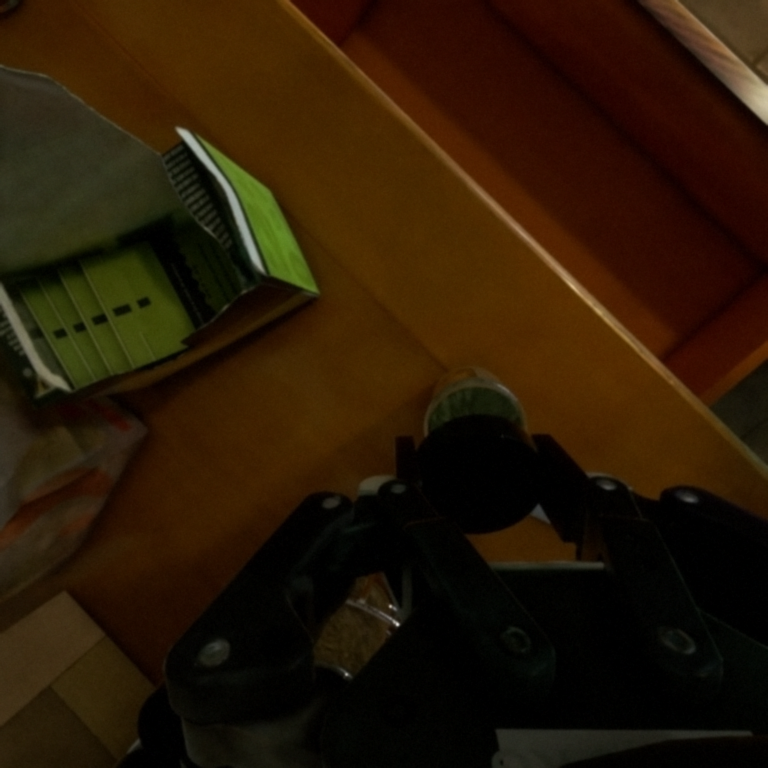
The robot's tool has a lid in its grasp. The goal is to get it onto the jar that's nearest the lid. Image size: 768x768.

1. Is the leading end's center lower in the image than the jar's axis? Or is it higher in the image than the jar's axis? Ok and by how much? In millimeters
8 mm lower
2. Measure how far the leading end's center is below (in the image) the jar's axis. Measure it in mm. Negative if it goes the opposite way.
8
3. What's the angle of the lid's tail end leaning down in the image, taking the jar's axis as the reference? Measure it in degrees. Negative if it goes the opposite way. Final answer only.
22
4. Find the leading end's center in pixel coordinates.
(474, 465)
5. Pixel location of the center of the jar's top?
(475, 430)
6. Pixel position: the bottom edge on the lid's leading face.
(469, 511)
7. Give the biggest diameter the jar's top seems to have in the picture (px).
92
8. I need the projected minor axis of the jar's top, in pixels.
88
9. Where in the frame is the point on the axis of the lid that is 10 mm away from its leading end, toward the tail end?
(479, 484)
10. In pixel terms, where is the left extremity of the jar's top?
(430, 429)
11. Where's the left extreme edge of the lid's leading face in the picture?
(412, 468)
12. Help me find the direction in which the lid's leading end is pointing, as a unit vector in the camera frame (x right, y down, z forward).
[0.01, -0.48, 0.88]
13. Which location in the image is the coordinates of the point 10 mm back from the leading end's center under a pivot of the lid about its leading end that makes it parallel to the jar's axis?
(475, 474)
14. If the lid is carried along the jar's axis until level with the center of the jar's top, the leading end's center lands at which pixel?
(472, 450)
